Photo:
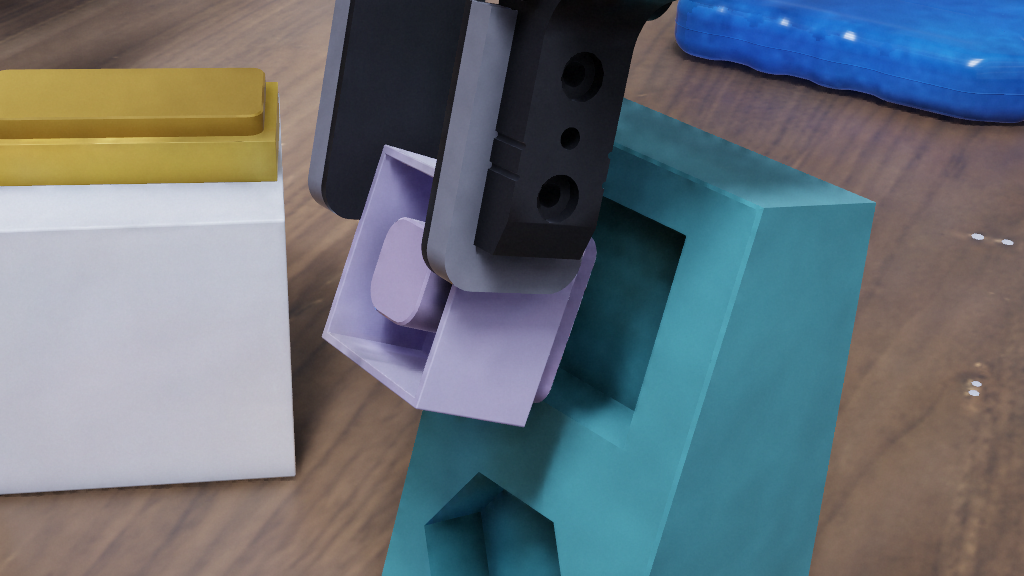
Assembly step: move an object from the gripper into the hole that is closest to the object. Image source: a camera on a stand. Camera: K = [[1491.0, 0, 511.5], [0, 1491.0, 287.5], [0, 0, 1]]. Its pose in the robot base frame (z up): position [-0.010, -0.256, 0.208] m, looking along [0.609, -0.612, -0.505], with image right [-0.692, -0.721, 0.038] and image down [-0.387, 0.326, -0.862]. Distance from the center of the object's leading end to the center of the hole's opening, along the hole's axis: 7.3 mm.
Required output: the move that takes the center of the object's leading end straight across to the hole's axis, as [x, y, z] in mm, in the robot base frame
[-2.4, -0.2, 0.5]
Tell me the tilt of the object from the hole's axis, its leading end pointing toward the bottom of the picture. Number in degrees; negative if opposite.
+16
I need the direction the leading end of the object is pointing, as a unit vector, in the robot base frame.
[-0.27, -0.86, -0.42]
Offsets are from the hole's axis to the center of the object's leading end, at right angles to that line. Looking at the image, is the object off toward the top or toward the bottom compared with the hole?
It's off toward the top of the image.
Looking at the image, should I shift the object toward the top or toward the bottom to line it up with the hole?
Shift it toward the bottom of the image.
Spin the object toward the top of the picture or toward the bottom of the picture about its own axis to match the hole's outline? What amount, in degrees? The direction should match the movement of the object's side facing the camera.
5° down
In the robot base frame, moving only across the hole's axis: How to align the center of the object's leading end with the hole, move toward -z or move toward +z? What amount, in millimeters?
0.5 mm +z
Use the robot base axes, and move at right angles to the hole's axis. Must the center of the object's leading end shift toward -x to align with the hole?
Yes
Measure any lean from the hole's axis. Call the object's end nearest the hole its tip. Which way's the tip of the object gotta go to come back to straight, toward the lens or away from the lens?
Away
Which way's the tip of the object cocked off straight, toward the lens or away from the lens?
Toward
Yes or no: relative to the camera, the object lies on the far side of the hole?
Yes
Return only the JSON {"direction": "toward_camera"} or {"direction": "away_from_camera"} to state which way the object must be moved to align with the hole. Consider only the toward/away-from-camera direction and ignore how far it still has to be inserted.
{"direction": "toward_camera"}
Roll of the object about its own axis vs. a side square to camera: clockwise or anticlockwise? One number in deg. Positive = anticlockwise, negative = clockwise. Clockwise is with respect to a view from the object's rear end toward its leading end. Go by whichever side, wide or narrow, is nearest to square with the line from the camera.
-10
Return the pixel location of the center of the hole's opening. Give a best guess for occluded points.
(569, 299)
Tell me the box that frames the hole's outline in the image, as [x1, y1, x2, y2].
[467, 155, 686, 449]
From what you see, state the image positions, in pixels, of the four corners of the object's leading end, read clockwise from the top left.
(510, 198), (603, 241), (545, 409), (458, 352)
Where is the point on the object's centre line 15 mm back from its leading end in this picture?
(448, 281)
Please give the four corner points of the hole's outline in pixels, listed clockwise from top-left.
(518, 155), (686, 235), (622, 449), (467, 355)
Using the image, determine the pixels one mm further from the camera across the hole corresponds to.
4.8
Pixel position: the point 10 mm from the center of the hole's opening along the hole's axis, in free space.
(527, 304)
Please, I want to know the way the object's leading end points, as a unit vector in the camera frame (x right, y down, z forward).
[0.79, 0.19, 0.58]
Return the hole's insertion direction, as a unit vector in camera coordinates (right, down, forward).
[0.68, -0.07, 0.73]
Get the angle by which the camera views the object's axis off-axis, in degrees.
54
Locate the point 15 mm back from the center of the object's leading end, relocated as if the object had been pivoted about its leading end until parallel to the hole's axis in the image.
(459, 307)
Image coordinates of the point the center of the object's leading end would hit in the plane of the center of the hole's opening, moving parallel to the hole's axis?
(558, 296)
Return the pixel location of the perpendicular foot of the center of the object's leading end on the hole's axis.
(538, 302)
